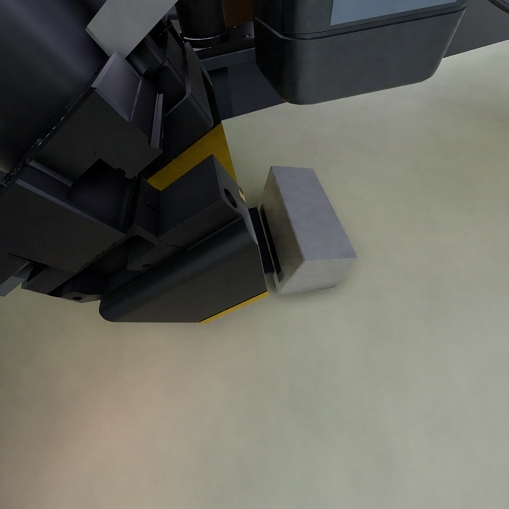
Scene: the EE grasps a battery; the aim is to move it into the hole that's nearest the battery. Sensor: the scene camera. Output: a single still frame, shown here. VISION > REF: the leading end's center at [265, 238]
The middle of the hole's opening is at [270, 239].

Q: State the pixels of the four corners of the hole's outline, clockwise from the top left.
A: [263, 208], [281, 269], [277, 275], [261, 215]

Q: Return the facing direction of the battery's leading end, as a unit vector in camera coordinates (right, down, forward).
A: [0.98, -0.21, 0.06]

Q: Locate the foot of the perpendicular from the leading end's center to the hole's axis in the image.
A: [265, 239]

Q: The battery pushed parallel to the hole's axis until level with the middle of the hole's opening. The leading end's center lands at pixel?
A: [269, 238]

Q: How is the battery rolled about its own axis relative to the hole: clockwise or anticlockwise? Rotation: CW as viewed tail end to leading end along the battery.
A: Clockwise

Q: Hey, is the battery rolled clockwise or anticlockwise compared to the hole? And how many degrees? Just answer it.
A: Clockwise, 7 degrees

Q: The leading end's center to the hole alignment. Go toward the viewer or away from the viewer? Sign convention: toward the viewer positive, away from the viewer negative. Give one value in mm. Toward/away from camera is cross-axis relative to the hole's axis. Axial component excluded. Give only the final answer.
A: 0.9

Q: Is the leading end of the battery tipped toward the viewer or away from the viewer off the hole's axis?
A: Toward

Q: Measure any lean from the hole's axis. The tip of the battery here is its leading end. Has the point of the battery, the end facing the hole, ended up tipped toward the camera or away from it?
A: Toward the camera

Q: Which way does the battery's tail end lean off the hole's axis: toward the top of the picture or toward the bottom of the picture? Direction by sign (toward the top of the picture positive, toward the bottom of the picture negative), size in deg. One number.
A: -10

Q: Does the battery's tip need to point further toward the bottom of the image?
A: Yes

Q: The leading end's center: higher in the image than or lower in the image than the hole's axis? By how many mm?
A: Higher, 0.6 mm
